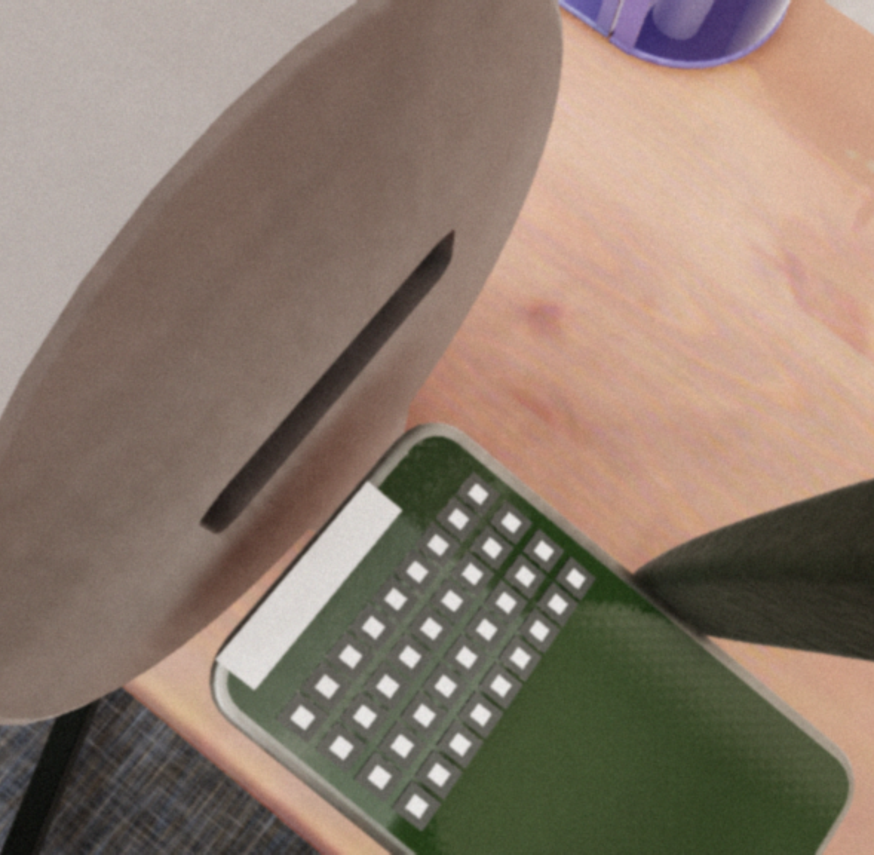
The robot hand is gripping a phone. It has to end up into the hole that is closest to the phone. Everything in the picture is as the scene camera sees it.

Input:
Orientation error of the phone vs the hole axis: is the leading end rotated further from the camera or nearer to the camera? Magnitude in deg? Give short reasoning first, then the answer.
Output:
If it were straight, the phone would be seen about 79° from end-on
It's seen about 92° from end-on
Its tail end leans 92 - 79 = 13° further from the camera, so its leading end points nearer to the camera
Answer: Nearer, 13°
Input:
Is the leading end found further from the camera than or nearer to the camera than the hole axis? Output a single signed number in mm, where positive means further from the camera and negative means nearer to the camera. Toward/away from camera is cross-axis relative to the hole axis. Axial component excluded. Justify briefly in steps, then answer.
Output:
Leading end at (311, 536), hole at (341, 375)
Gap along the axis ≈ 9.3 mm
Pushed straight in, it lands at (264, 501)
Its miss has a component of 17.7 px further from the camera
Scale that way ≈ 1.81 px/mm
Offset = 17.7 / 1.81 = 9.8 mm
Answer: 9.8
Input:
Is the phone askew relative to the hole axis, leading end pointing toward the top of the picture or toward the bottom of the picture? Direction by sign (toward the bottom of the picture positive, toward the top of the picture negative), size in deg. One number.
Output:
-3
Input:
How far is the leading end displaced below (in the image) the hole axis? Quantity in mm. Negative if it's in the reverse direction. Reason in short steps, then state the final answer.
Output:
Leading end at (311, 536), hole at (341, 375)
Gap along the axis ≈ 9.3 mm
Pushed straight in, it lands at (264, 501)
Its miss has a component of 146.8 px toward the bottom of the picture
Scale that way ≈ 6.58 px/mm
Offset = 146.8 / 6.58 = 22.3 mm
Answer: 22.3
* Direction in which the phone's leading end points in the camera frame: [-0.75, -0.64, -0.15]
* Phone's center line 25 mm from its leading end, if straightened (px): (439, 630)
